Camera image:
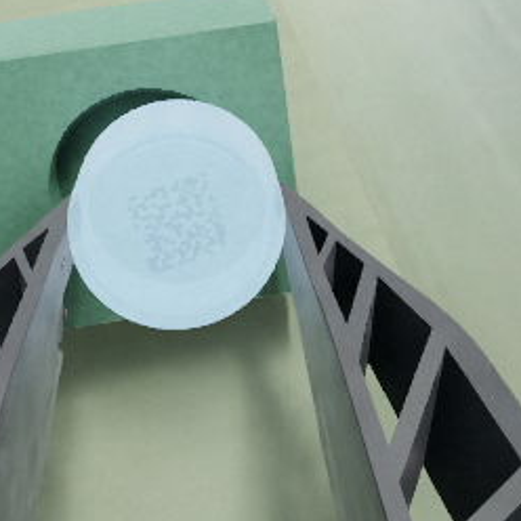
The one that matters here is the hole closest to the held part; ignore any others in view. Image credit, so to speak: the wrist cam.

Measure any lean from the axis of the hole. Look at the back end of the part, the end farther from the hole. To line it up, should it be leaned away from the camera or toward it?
Away
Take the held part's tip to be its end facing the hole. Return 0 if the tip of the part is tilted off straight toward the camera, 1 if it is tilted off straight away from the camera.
1
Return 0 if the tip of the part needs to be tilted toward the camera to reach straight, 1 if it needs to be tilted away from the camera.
0
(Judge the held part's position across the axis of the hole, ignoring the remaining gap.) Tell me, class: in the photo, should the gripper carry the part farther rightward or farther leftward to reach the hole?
It should carry it farther leftward.
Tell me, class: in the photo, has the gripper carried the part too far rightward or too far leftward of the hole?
It has carried it too far rightward.
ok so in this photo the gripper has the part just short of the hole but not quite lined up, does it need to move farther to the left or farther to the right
farther to the left
